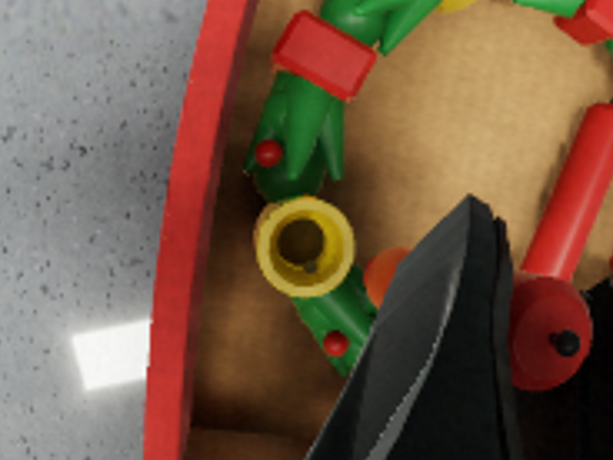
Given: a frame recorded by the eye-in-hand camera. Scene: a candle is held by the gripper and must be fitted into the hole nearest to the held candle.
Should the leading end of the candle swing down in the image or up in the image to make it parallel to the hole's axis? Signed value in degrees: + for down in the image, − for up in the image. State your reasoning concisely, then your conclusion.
Leading end at [386, 276]
50 mm back along its center line: [467, 306]
If it were straight, that would be at [453, 324]
The difference has a component of 16.1 px up in the image
At about 5.63 px/mm, that's 16.1 / 5.63 = 2.9 mm
Its back end leans asin(2.9 / 50) = 3° that way, so its leading end points down in the image
So: -3
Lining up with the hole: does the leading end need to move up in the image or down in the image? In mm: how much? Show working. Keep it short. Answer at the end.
Leading end at [386, 276], hole at [306, 248]
Gap along the axis ≈ 2.4 mm
Pushed straight in, it lands at [384, 274]
Its miss has a component of 32.3 px down in the image
Scale that way ≈ 4.08 px/mm
Offset = 32.3 / 4.08 = 7.9 mm
So: 7.9 mm up
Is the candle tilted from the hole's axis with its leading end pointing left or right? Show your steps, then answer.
Leading end at [386, 276]
50 mm back along its center line: [467, 306]
If it were straight, that would be at [453, 324]
The difference has a component of 15.6 px right
At about 5.49 px/mm, that's 15.6 / 5.49 = 2.8 mm
Its back end leans asin(2.8 / 50) = 3° that way, so its leading end points left
So: Left
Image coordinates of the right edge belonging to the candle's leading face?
[410, 274]
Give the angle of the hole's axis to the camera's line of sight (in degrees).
9
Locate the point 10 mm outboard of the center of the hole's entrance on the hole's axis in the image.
[311, 253]
